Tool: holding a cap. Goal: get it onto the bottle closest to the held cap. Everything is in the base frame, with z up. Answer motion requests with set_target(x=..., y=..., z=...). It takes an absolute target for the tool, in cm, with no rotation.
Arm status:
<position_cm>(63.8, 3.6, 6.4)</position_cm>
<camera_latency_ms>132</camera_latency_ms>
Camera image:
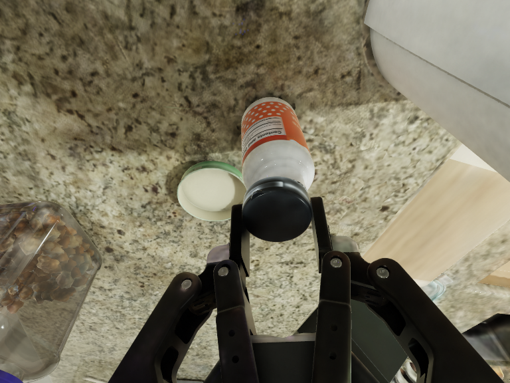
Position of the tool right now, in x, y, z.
(63.8, 3.6, 6.4)
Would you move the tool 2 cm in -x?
set_target(x=61.8, y=3.6, z=6.4)
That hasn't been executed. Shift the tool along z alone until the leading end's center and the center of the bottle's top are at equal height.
set_target(x=63.8, y=3.6, z=5.8)
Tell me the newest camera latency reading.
132 ms
